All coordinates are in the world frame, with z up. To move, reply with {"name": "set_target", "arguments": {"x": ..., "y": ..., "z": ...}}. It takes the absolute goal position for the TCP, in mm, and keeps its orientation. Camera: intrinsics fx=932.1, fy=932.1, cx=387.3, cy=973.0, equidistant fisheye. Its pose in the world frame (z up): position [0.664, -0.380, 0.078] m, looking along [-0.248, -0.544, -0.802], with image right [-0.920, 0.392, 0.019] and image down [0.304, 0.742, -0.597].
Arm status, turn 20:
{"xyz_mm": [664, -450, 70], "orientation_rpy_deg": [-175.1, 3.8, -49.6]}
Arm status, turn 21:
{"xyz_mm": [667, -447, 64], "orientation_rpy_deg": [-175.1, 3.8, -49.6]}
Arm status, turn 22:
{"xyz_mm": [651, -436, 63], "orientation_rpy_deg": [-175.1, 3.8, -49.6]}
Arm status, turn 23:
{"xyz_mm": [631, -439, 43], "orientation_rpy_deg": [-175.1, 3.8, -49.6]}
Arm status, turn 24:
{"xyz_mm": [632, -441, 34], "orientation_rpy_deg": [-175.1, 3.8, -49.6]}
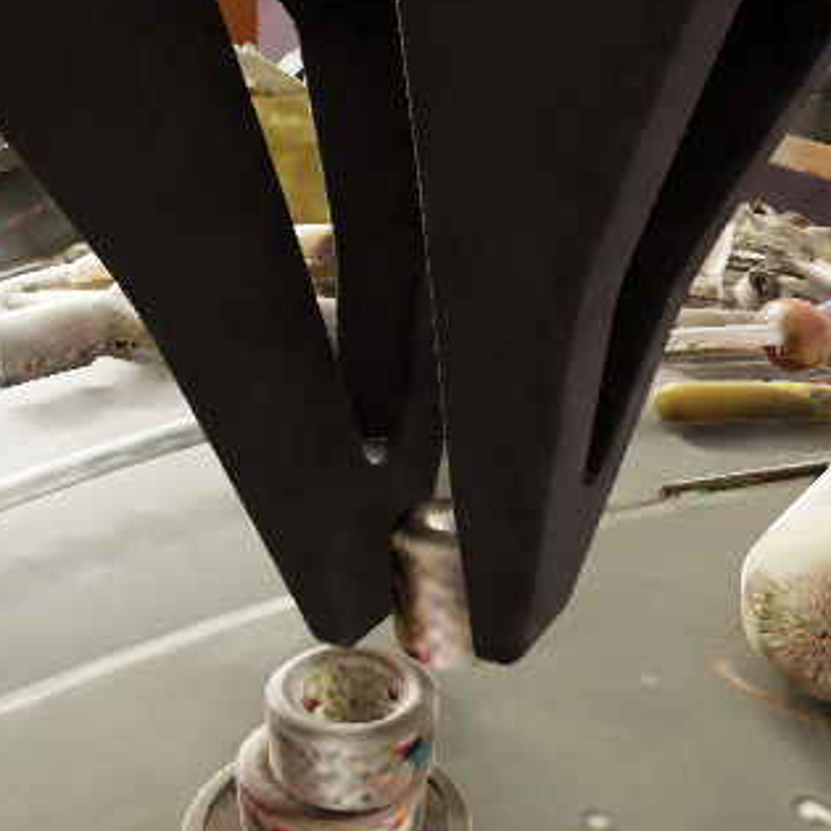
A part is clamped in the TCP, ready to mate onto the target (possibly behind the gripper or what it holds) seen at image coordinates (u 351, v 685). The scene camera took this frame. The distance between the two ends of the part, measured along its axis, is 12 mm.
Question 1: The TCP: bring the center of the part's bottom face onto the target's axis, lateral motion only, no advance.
{"name": "set_target", "arguments": {"x": 641, "y": -443, "z": 34}}
